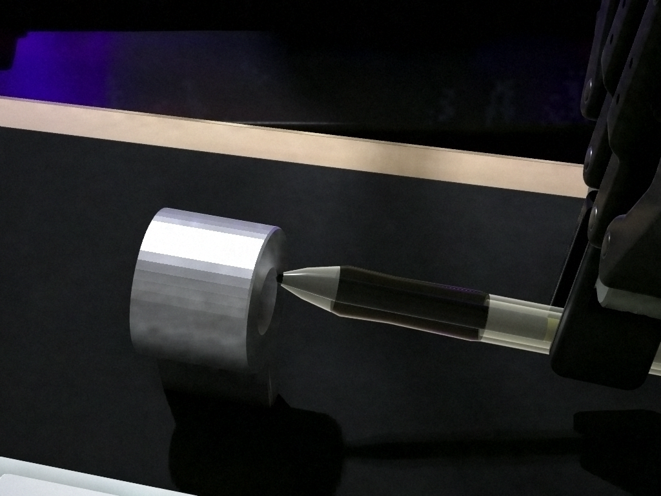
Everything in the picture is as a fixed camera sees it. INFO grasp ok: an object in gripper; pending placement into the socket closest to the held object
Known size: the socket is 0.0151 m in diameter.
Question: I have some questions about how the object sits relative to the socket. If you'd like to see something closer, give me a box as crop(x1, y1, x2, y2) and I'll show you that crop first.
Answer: crop(190, 200, 430, 440)
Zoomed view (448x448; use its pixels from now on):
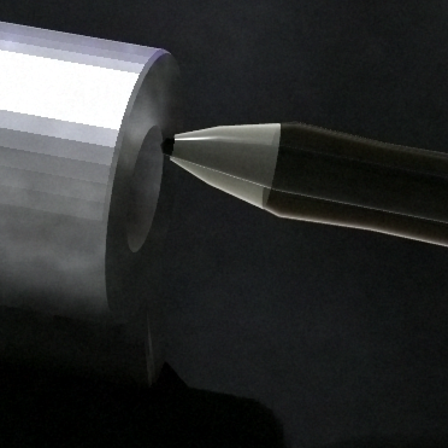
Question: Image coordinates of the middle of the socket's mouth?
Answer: (145, 188)
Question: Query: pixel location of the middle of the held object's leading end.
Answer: (159, 145)
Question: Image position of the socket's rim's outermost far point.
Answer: (159, 190)
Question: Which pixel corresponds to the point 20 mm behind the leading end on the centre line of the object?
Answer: (324, 176)
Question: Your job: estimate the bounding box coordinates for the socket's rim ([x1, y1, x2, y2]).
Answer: [126, 125, 163, 252]
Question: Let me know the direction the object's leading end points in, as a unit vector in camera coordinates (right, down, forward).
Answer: [-0.98, -0.19, -0.09]
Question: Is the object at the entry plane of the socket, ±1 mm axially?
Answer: Yes
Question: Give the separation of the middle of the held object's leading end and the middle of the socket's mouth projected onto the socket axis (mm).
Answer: 0.3 mm
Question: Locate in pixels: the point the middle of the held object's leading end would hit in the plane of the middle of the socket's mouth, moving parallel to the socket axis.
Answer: (157, 145)
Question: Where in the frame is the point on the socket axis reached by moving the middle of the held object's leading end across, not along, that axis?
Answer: (147, 189)
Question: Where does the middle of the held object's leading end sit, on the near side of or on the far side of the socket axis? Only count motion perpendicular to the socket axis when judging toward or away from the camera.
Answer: Far side
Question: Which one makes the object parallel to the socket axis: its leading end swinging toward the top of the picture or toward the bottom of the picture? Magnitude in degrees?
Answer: Down, 1°
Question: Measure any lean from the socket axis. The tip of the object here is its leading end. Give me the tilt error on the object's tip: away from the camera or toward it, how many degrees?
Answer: Toward the camera, 17°
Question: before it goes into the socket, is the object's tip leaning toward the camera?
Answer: yes
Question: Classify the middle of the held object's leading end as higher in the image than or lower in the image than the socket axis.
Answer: Higher
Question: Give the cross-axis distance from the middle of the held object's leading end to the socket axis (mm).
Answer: 5.9 mm
